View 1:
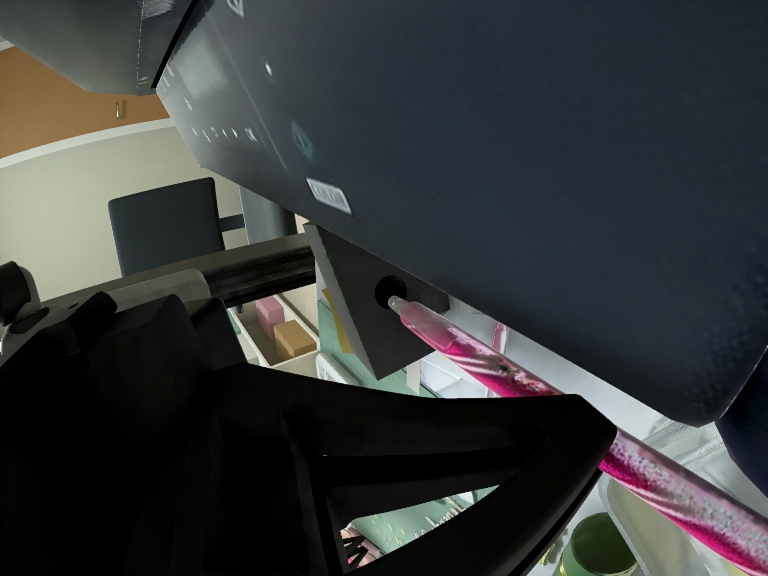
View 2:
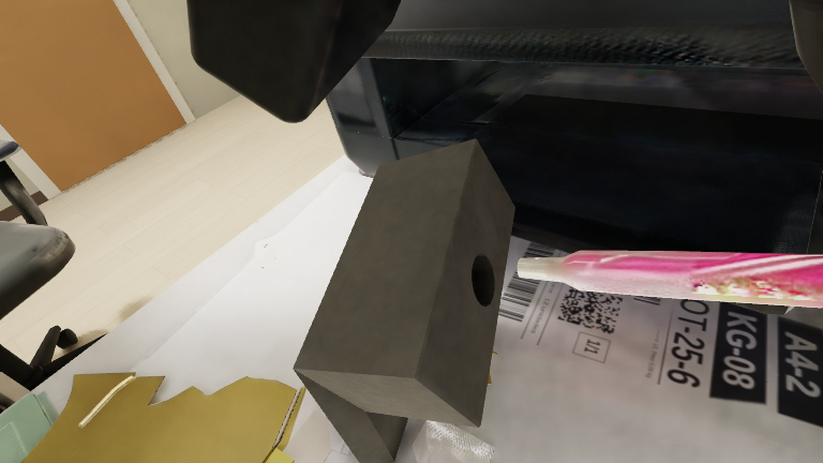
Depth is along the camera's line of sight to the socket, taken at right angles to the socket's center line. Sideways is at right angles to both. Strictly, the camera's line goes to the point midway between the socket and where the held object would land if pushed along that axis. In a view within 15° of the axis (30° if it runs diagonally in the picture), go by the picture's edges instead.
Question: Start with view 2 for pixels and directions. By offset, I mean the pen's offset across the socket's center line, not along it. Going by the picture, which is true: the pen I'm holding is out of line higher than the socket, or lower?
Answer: higher

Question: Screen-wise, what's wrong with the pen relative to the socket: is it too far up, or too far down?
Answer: It's too far up on the screen.

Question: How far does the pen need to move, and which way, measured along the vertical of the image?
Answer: 3 mm toward the bottom

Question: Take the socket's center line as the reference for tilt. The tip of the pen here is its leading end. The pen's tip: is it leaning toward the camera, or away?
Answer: away

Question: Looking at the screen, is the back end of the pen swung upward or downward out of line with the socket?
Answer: downward

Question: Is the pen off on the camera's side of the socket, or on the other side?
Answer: the camera's side

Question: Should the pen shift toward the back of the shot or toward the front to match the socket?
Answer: Toward the back
